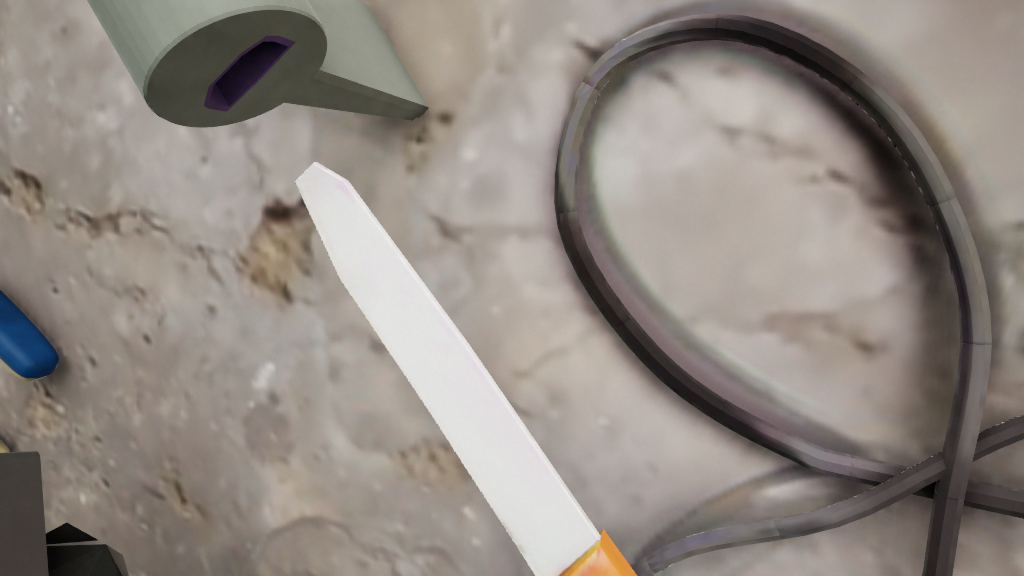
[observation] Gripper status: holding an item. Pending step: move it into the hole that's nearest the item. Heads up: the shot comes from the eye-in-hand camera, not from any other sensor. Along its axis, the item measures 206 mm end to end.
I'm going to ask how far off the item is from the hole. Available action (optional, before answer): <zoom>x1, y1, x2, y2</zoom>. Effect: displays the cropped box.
<zoom>60, 0, 430, 370</zoom>
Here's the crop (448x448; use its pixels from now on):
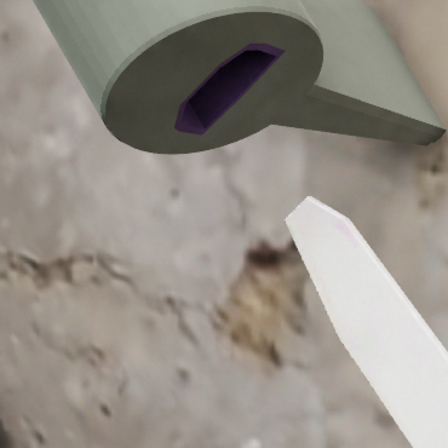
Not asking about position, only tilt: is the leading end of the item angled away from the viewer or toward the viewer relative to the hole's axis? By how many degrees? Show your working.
Leading end at (297, 207)
30 mm back along its center line: (393, 347)
If it were straight, that would be at (383, 353)
The difference has a component of 0.5 px away from the viewer
At about 0.77 px/mm, that's 0.5 / 0.77 = 0.6 mm
Its rear end leans asin(0.6 / 30) = 1° that way, so its leading end points toward the viewer
So: toward, 1°
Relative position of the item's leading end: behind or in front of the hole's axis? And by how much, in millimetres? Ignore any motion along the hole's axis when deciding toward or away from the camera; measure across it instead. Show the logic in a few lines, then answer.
Leading end at (297, 207), hole at (222, 89)
Gap along the axis ≈ 18.1 mm
Pushed straight in, it lands at (246, 120)
Its miss has a component of 37.4 px away from the viewer
Scale that way ≈ 3.17 px/mm
Offset = 37.4 / 3.17 = 11.8 mm
So: behind, 11.8 mm
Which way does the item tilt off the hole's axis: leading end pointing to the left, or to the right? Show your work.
Leading end at (297, 207)
30 mm back along its center line: (393, 347)
If it were straight, that would be at (383, 353)
The difference has a component of 12.3 px to the right
At about 5.78 px/mm, that's 12.3 / 5.78 = 2.1 mm
Its rear end leans asin(2.1 / 30) = 4° that way, so its leading end points to the left
So: left
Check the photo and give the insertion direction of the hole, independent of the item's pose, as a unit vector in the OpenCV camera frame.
[-0.51, -0.86, 0.03]
